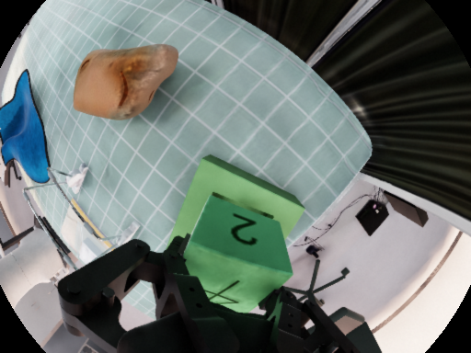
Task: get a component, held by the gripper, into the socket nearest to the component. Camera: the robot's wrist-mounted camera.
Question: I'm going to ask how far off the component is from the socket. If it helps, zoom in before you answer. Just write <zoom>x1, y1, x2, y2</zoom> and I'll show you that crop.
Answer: <zoom>140, 90, 360, 310</zoom>
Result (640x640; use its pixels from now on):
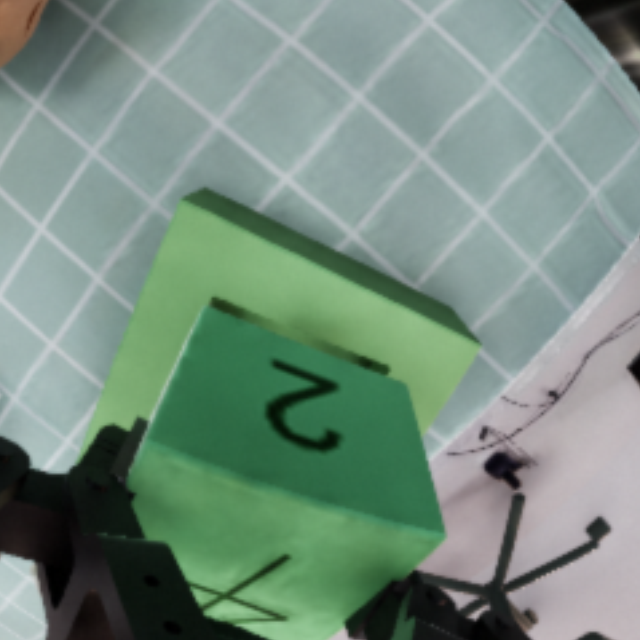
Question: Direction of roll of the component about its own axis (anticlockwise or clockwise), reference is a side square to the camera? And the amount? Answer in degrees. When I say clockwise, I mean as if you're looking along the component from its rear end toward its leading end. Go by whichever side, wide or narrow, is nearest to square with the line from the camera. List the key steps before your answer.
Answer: Across its leading end, its midline runs from [165, 385] to [348, 462]
Square to the camera, that would run from [159, 410] to [360, 439]
So it's rolled about 19° clockwise
Answer: 19° clockwise
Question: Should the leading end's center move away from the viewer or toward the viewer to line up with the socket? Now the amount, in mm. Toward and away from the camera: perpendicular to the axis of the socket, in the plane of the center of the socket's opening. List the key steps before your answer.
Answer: Leading end at [259, 427], socket at [260, 412]
Gap along the axis ≈ 33.0 mm
Pushed straight in, it lands at [266, 382]
Its miss has a component of 29.9 px toward the viewer
Scale that way ≈ 2.21 px/mm
Offset = 29.9 / 2.21 = 13.5 mm
Answer: 13.5 mm away
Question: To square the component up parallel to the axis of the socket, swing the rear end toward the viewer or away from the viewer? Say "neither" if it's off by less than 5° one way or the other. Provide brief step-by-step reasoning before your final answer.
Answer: If it were straight, the component would be seen about 32° from end-on
It's seen about 39° from end-on
Its rear end leans 39 - 32 = 7° away from the viewer, so its leading end points toward the viewer
Answer: toward
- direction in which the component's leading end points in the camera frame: [0.06, -0.33, 0.94]
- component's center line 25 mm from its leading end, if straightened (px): [252, 471]
